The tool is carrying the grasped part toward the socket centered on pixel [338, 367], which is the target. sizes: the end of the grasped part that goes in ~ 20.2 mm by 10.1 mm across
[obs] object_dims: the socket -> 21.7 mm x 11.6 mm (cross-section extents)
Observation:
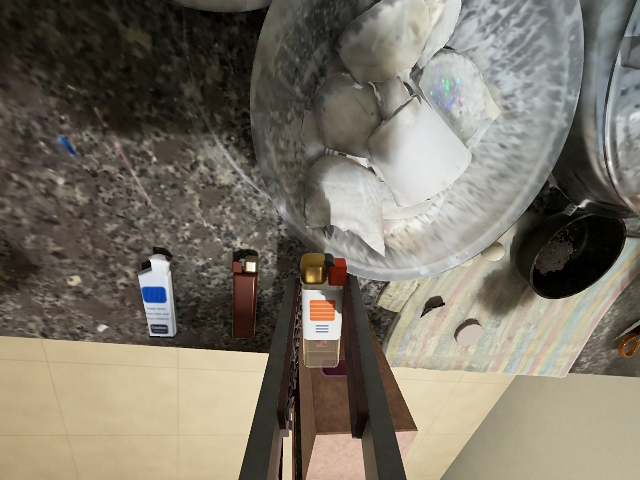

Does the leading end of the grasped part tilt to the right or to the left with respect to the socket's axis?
Right
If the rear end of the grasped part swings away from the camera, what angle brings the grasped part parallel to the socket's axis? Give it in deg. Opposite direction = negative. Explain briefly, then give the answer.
Leading end at [321, 361]
50 mm back along its center line: [322, 296]
If it were straight, that would be at [335, 290]
The difference has a component of 7.9 px nearer to the camera
At about 1.14 px/mm, that's 7.9 / 1.14 = 6.9 mm
Its rear end leans asin(6.9 / 50) = 8° that way, so its leading end points further from the camera
=> 8
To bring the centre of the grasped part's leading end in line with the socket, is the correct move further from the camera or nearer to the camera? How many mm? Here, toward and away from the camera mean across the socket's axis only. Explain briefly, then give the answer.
Leading end at [321, 361], socket at [338, 367]
Gap along the axis ≈ 15.5 mm
Pushed straight in, it lands at [317, 379]
Its miss has a component of 18.2 px nearer to the camera
Scale that way ≈ 1.38 px/mm
Offset = 18.2 / 1.38 = 13.2 mm
=> Further, 13.2 mm
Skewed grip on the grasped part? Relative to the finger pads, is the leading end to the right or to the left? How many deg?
0 deg
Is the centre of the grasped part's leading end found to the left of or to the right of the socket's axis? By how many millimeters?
Left, 11.1 mm
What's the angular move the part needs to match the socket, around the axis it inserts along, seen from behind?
6 degrees counterclockwise
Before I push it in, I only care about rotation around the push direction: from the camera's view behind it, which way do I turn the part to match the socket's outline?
Counterclockwise
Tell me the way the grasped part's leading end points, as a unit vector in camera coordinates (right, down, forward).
[-0.01, 0.88, 0.47]
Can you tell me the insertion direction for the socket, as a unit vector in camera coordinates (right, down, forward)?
[-0.15, 0.92, 0.36]
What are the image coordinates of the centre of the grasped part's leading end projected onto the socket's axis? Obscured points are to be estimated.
[342, 349]
